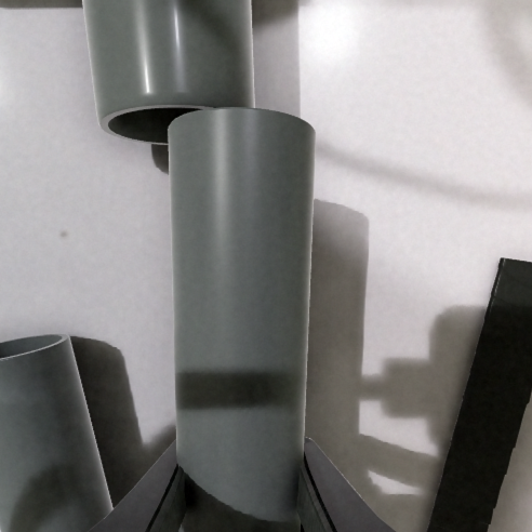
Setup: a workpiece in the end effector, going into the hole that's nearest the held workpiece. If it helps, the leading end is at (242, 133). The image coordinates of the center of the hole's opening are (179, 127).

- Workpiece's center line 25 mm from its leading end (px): (241, 273)
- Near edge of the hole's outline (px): (172, 106)
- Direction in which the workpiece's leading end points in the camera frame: [0.02, -0.98, -0.20]
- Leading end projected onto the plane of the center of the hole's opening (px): (241, 104)
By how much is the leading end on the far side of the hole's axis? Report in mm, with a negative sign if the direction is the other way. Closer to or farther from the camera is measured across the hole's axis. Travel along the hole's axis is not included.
-15
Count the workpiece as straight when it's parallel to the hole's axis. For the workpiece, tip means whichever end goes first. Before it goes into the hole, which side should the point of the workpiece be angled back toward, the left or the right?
It should be angled back toward the left.
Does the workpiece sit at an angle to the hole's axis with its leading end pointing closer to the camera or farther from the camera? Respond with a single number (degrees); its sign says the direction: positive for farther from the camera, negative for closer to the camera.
3
